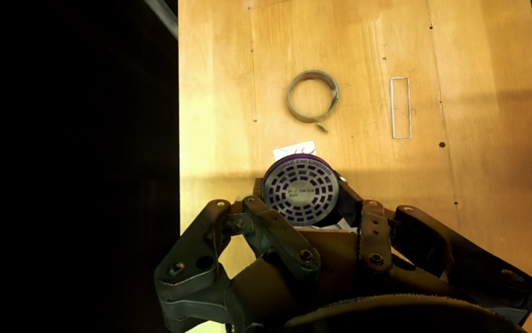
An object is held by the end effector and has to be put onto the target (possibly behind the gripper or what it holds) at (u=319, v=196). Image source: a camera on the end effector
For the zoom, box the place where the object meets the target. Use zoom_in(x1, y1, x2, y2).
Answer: zoom_in(230, 110, 390, 270)
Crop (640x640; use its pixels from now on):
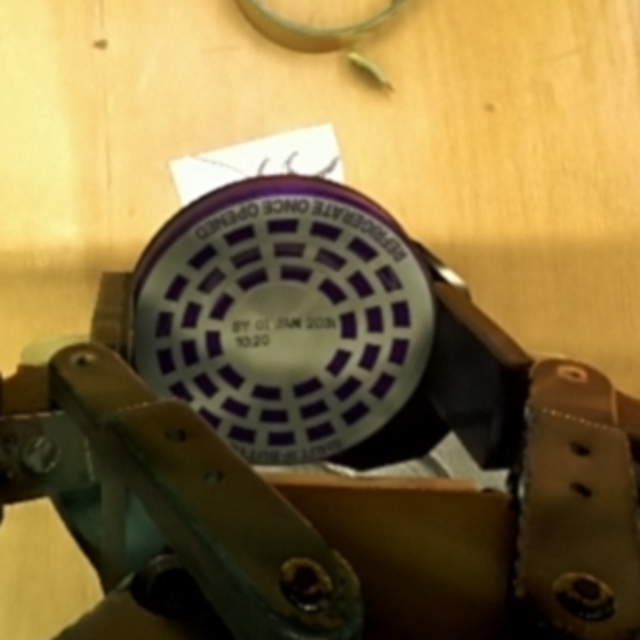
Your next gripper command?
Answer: Tilt the object's rear end 7.1 deg left and 24.4 deg toward the top of the picture, pivoting on its leading end. Shift the object 21.0 mm right and 7.9 mm toward the bottom of the picture. Then slide it straight on.
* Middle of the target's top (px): (359, 347)
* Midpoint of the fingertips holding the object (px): (269, 303)
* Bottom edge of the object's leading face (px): (266, 445)
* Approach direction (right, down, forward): [0.14, 0.08, 0.99]
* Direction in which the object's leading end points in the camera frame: [0.00, -0.34, 0.94]
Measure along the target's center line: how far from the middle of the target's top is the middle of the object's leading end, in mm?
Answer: Hard to tell from nearly end-on: about 20 to 40 mm. A look from the side would settle it.
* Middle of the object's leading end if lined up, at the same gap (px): (375, 355)
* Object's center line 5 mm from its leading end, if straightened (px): (275, 319)
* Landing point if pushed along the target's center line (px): (271, 314)
